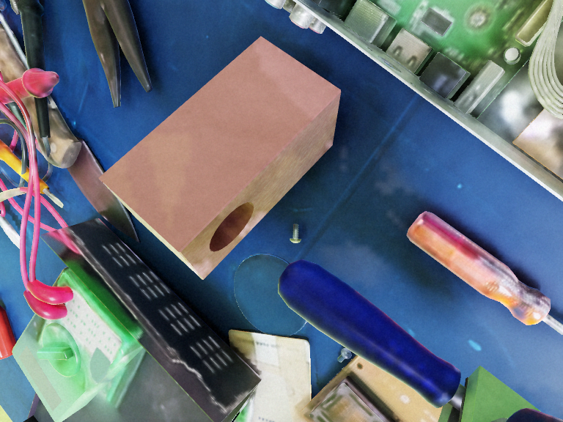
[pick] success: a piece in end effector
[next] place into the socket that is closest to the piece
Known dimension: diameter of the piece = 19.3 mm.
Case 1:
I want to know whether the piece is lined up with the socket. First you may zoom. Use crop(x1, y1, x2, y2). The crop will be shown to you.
crop(90, 72, 440, 422)
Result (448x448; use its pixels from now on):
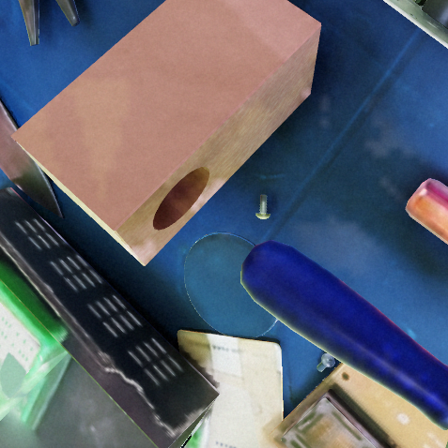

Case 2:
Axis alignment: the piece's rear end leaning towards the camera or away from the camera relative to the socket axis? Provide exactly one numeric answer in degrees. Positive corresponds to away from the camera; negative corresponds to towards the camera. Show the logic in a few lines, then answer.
If it were straight, the piece would be seen about 80° from end-on
It's seen about 87° from end-on
Its rear end leans 87 - 80 = 7° away from the camera, so its leading end points towards the camera
Answer: +7

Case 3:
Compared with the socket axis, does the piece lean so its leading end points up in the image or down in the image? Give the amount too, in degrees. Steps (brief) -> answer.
Leading end at (248, 255)
50 mm back along its center line: (397, 362)
If it were straight, that would be at (392, 378)
The difference has a component of 16.4 px up in the image
At about 3.75 px/mm, that's 16.4 / 3.75 = 4.4 mm
Its rear end leans asin(4.4 / 50) = 5° that way, so its leading end points down in the image
Answer: 5° down
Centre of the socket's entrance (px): (182, 198)
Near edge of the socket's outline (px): (171, 189)
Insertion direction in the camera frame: [-0.75, -0.61, 0.27]
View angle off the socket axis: 71°
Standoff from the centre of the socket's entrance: 26.4 mm
